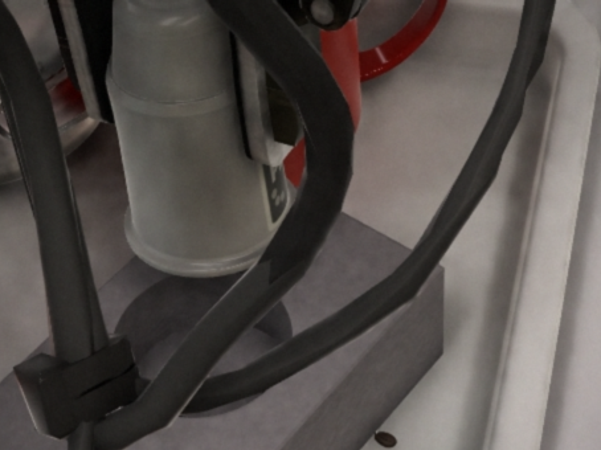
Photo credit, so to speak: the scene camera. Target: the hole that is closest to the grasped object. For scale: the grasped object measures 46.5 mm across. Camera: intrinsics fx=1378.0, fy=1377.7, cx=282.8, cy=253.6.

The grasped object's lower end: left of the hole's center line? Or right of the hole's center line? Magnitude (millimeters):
right, 9.2 mm
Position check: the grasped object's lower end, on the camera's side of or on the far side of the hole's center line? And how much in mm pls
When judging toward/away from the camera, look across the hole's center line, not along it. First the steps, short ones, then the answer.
Leading end at [212, 219], hole at [201, 340]
Gap along the axis ≈ 19.9 mm
Pushed straight in, it lands at [221, 266]
Its miss has a component of 68.5 px away from the camera
Scale that way ≈ 2.93 px/mm
Offset = 68.5 / 2.93 = 23.4 mm
Answer: far side, 23.4 mm
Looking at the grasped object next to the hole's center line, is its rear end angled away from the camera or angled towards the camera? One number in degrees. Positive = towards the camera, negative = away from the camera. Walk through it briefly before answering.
If it were straight, the grasped object would be seen about 41° from end-on
It's seen about 50° from end-on
Its rear end leans 50 - 41 = 9° away from the camera, so its leading end points towards the camera
Answer: -9
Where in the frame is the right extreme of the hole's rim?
[291, 322]
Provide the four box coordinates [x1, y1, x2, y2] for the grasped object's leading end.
[125, 164, 299, 279]
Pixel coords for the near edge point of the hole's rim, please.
[216, 415]
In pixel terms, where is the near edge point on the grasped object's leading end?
[225, 277]
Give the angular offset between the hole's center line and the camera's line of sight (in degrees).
36°
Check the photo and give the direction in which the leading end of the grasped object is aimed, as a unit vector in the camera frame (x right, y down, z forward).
[0.10, 0.74, 0.67]
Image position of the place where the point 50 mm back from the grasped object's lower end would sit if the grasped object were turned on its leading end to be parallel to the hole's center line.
[187, 81]
